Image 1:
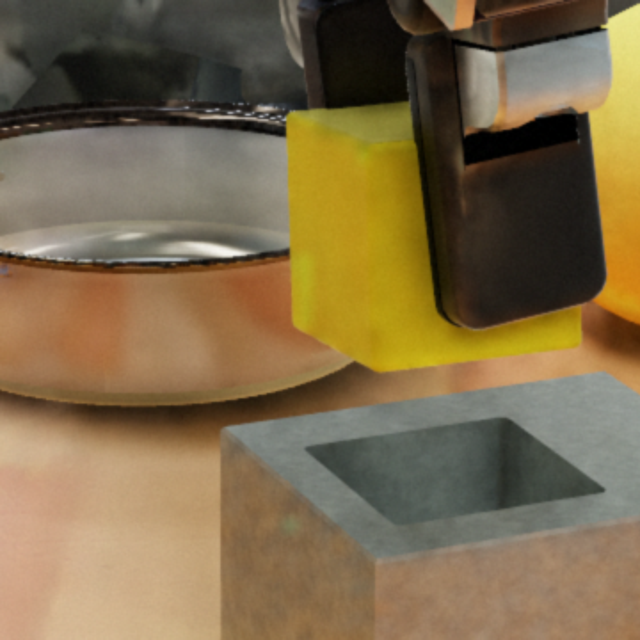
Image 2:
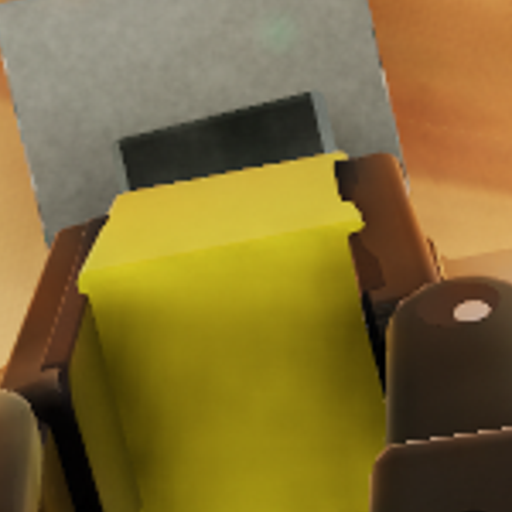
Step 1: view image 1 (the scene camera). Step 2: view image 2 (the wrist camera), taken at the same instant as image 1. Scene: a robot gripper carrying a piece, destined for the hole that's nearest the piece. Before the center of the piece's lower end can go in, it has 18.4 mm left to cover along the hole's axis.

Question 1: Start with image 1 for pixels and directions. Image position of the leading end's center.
[435, 338]
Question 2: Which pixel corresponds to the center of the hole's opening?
[453, 469]
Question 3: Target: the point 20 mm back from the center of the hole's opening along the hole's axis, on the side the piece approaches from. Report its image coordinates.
[455, 325]
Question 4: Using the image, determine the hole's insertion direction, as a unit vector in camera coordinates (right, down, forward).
[-0.03, 0.95, 0.32]
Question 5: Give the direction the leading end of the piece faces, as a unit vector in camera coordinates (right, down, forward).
[0.01, 0.97, 0.22]
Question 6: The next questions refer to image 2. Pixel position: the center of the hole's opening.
[241, 220]
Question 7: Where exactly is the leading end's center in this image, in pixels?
[253, 285]
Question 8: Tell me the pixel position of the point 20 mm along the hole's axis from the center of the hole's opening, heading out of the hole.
[254, 268]
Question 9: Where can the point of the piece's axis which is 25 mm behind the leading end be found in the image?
[248, 374]
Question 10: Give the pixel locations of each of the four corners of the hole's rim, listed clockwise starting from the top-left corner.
[108, 141], [322, 88], [370, 298], [158, 354]
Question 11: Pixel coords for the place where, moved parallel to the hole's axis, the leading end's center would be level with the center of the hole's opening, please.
[240, 240]
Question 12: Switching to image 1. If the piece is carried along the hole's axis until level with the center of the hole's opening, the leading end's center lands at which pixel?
[433, 470]
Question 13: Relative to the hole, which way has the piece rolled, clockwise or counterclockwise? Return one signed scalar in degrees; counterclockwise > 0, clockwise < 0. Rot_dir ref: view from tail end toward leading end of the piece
-2
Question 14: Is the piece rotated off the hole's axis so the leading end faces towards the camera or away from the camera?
Towards
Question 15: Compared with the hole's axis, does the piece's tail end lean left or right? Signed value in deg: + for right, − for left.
-2
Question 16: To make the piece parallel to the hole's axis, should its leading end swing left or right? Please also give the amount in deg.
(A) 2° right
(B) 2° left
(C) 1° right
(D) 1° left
B
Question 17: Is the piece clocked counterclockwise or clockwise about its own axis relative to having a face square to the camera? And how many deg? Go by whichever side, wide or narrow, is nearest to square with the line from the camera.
Counterclockwise, 23°
